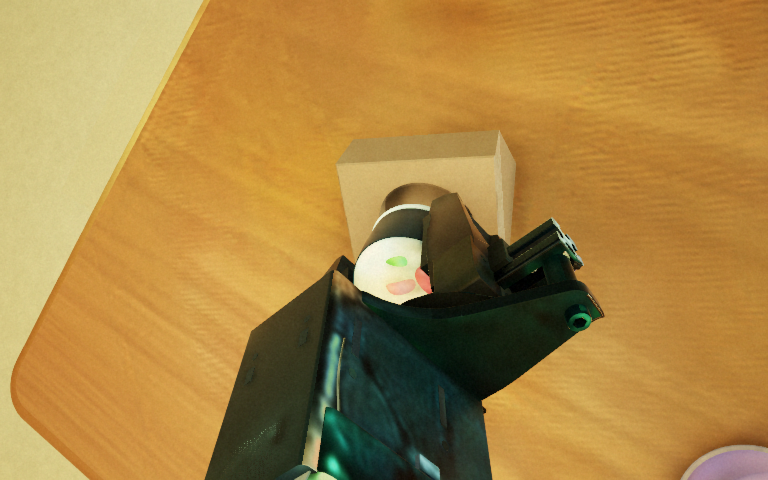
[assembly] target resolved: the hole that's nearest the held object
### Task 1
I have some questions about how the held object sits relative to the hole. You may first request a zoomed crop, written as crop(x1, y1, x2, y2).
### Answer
crop(300, 150, 490, 340)
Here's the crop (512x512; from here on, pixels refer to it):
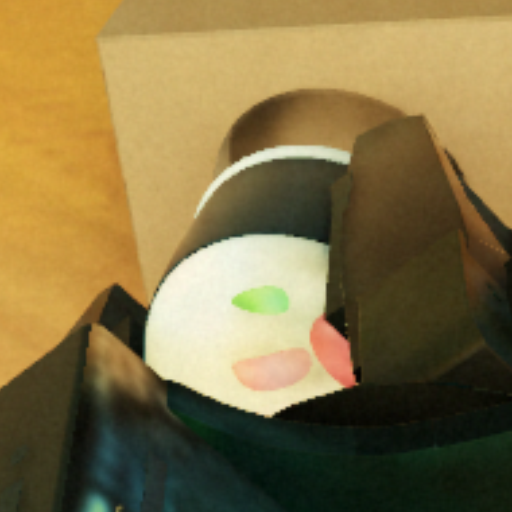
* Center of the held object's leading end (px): [322, 264]
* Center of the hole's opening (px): [340, 208]
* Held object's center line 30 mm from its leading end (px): [288, 384]
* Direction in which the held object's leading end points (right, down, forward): [0.17, -0.42, 0.89]
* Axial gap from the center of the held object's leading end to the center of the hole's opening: 14.2 mm
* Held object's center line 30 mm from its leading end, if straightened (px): [276, 403]
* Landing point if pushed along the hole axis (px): [339, 210]

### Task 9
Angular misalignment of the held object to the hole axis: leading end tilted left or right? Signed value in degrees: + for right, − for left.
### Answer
-1

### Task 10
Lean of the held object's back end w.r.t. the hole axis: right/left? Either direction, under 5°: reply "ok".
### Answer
ok

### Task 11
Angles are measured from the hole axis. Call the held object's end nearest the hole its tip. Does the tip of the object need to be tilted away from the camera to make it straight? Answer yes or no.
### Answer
no

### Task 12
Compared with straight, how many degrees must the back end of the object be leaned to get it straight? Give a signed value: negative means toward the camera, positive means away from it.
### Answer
+5°
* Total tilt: 6°
